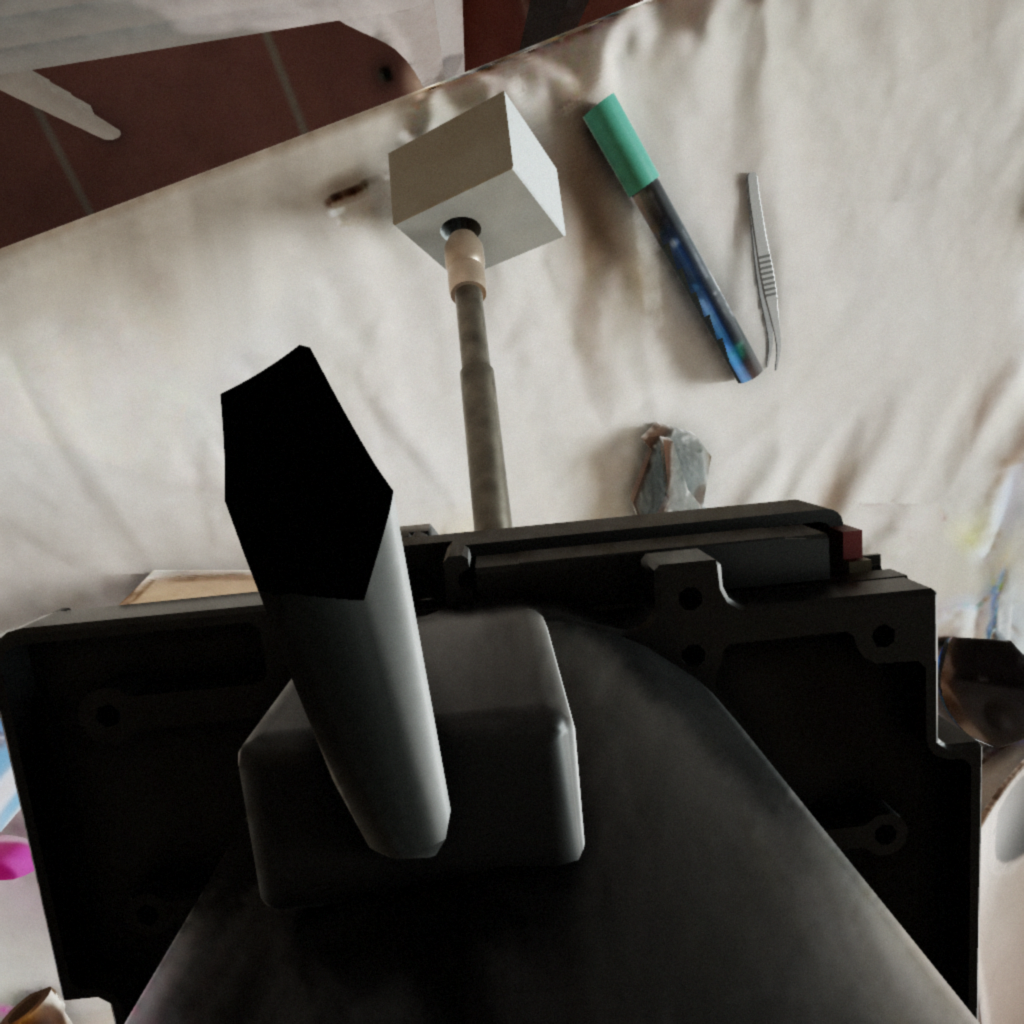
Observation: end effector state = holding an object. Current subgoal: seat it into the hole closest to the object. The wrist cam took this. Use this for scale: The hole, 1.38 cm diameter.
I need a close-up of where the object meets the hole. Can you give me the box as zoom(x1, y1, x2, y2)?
zoom(330, 120, 570, 360)
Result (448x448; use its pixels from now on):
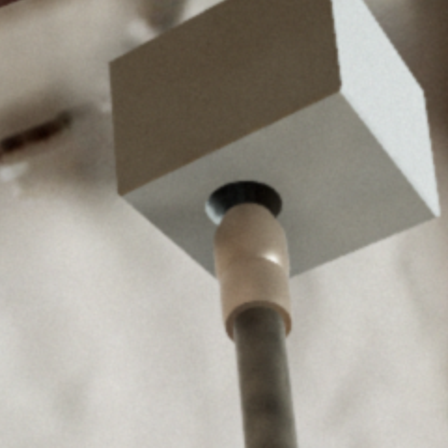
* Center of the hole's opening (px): [244, 206]
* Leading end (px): [247, 221]
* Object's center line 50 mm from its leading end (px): [270, 435]
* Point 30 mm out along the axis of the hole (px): [258, 353]
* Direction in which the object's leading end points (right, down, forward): [-0.11, -0.89, 0.45]
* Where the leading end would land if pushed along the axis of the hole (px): [246, 207]

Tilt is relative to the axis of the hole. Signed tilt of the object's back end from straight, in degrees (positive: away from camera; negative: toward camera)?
-13°
